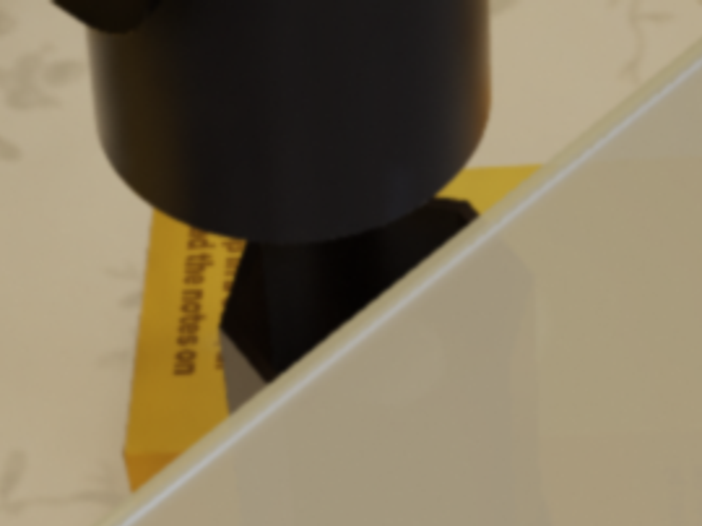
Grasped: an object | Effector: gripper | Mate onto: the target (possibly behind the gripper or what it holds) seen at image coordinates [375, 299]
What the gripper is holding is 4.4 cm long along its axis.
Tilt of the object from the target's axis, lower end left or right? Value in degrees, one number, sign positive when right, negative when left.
-1
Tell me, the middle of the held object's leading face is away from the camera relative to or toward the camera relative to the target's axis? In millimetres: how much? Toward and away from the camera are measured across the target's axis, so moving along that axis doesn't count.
Away, 3.2 mm
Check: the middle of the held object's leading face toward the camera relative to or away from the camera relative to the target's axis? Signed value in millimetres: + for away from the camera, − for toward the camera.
3.2
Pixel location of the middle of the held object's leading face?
[292, 99]
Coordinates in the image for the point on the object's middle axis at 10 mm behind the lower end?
[286, 15]
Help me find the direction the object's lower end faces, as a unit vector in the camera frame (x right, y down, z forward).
[0.06, 0.62, 0.79]
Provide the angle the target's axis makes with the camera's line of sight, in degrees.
42°
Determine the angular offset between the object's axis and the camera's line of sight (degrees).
45°
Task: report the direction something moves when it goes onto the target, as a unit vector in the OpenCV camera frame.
[0.07, 0.61, 0.79]
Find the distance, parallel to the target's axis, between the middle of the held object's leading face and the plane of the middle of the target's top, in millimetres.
23.0 mm
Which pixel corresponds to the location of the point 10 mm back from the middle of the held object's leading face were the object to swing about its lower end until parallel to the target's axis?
[285, 15]
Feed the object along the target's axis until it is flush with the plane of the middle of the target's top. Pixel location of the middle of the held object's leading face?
[307, 278]
